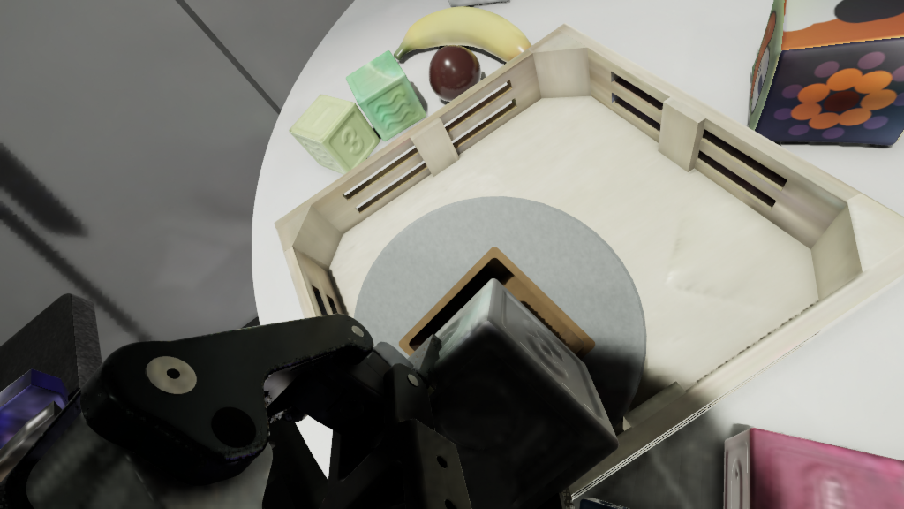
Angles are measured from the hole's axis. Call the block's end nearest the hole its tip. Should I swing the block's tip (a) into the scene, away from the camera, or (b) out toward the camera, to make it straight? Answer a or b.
a
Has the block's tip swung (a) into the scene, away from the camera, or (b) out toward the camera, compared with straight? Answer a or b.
b
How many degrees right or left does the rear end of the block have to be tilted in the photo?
2° right.
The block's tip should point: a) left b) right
a
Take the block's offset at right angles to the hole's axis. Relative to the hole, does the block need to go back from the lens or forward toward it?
Forward toward the lens, 4.8 mm.
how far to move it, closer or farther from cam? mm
closer, 4.8 mm
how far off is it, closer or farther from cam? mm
farther, 4.8 mm
